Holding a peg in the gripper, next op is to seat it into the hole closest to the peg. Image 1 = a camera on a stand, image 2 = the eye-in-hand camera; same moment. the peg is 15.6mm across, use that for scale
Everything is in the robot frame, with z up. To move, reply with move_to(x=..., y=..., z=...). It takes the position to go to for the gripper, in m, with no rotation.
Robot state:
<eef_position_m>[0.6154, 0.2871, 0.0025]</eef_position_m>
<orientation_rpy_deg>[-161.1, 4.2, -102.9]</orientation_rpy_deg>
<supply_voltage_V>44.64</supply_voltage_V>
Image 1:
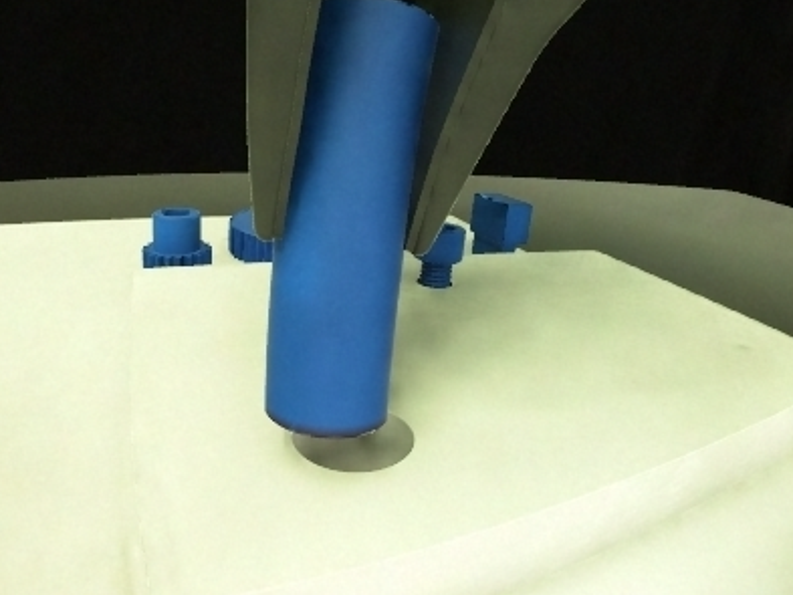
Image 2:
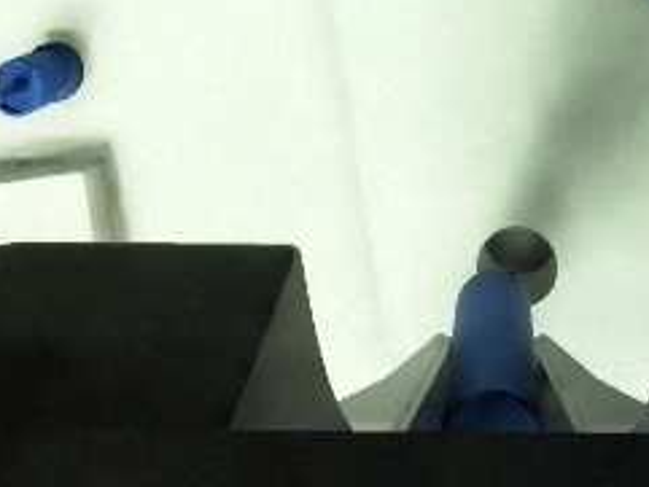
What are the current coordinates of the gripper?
[0.6154, 0.2871, 0.0025]
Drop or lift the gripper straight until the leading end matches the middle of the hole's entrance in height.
move_to(x=0.6154, y=0.2871, z=-0.0044)
